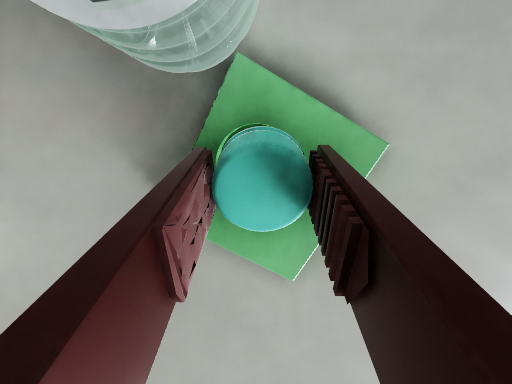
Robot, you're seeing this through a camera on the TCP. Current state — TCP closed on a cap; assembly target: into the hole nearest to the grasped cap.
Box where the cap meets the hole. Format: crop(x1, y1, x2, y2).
crop(150, 70, 310, 230)
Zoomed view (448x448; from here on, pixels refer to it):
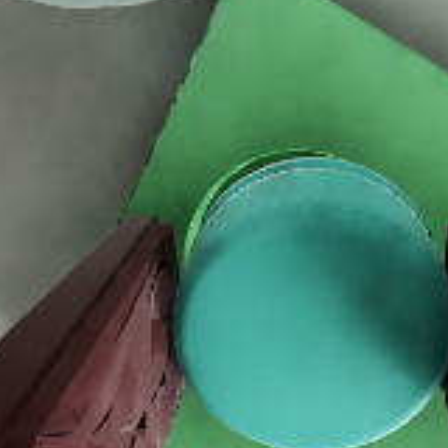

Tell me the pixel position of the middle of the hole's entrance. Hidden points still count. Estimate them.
x=297, y=268

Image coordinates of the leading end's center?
x=312, y=282

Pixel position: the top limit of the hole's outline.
x=297, y=149

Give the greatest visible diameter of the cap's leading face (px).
247

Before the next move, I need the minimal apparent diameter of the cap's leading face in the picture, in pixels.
226

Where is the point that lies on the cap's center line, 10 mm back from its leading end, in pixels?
x=313, y=316

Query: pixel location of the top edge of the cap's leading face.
x=314, y=157

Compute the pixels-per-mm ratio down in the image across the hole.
6.6

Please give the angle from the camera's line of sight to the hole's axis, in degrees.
9

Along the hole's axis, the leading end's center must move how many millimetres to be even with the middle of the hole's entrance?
Can't tell exactly when looking along the axis: about 2 to 13 mm. A side view would settle it.

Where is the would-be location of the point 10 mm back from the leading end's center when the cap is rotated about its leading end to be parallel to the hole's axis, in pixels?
x=313, y=297

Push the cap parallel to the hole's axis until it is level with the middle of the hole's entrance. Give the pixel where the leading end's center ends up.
x=312, y=269

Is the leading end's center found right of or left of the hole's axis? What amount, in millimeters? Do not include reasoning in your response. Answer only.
2.3 mm right

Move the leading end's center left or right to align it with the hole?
Left

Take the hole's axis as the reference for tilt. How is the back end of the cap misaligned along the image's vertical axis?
Tilted down

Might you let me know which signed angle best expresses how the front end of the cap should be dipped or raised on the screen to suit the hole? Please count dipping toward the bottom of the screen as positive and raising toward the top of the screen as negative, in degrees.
+14°
